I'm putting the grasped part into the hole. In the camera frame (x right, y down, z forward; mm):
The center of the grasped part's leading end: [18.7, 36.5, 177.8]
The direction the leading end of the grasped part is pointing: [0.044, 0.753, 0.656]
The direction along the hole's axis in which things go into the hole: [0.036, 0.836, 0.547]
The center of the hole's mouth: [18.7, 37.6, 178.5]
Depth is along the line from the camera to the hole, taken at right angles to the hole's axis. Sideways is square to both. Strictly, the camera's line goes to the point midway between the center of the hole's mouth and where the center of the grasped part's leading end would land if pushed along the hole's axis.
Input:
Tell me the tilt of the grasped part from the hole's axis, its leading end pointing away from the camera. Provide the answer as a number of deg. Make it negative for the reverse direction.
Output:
+8

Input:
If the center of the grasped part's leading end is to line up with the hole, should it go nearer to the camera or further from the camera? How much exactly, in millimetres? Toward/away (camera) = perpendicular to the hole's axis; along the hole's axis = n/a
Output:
0.0 mm

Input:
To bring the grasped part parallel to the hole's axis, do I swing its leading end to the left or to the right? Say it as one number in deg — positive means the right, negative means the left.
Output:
0
